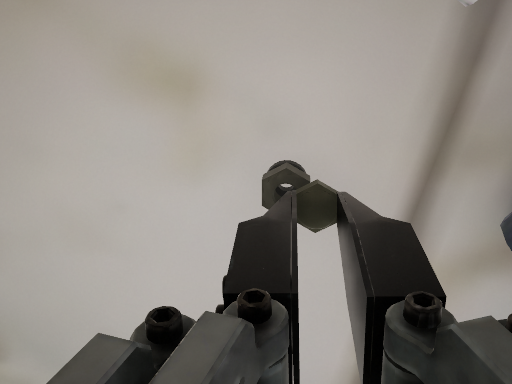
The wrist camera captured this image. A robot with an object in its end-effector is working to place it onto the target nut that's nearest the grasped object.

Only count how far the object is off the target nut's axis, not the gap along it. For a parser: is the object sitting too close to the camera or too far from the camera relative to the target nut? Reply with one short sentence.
It is too far from the camera.

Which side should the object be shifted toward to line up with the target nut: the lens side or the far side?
the lens side

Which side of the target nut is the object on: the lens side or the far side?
the far side

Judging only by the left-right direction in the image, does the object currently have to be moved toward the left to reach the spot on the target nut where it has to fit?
Yes

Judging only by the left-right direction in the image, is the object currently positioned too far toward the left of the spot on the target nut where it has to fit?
No
